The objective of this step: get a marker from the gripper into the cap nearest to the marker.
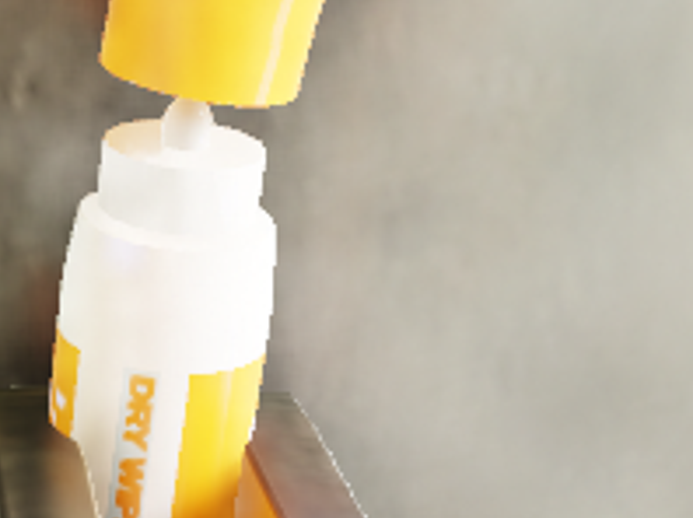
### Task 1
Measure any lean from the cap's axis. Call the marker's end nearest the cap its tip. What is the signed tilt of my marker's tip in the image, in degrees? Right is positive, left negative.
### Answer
-5°
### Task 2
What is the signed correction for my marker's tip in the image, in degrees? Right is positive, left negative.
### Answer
5°
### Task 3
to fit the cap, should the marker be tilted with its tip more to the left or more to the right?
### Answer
right
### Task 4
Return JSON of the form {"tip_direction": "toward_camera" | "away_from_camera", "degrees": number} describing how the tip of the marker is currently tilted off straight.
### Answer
{"tip_direction": "toward_camera", "degrees": 2}
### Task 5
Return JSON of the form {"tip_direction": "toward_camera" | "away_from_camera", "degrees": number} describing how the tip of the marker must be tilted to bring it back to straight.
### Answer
{"tip_direction": "away_from_camera", "degrees": 2}
